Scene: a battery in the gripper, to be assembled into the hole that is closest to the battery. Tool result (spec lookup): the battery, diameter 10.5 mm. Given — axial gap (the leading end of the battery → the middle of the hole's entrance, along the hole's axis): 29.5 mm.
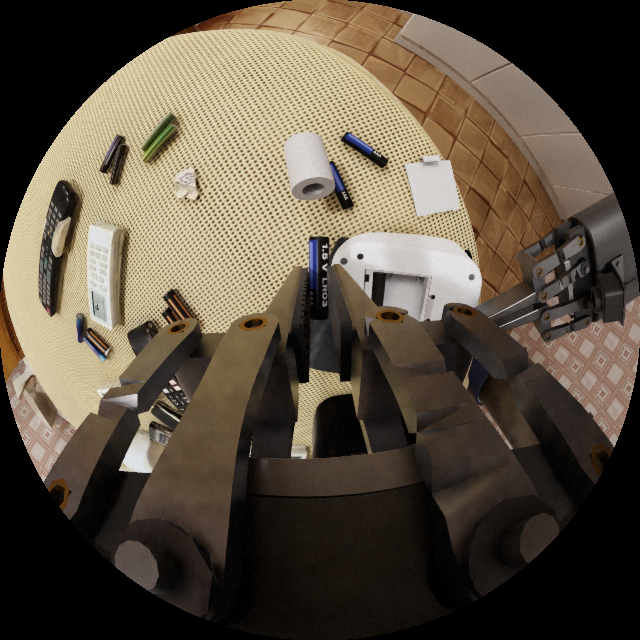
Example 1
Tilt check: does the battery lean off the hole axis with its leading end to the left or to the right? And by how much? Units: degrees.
right, 11°
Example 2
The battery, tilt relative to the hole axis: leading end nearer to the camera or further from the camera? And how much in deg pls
nearer, 13°
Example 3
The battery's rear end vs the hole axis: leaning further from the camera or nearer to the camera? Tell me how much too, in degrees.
further, 13°
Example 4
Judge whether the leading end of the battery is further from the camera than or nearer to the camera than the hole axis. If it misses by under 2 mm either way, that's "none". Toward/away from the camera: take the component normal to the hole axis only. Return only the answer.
none
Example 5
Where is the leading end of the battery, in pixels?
x=319, y=236
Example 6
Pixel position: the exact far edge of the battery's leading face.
x=319, y=237
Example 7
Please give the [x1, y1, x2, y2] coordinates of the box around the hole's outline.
[302, 183, 324, 195]
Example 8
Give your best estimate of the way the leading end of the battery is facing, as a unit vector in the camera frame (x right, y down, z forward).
[0.00, -0.97, -0.26]
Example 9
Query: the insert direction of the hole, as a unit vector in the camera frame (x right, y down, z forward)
[-0.18, -0.98, -0.02]
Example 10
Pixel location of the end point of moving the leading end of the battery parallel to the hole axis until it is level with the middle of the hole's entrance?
x=309, y=189
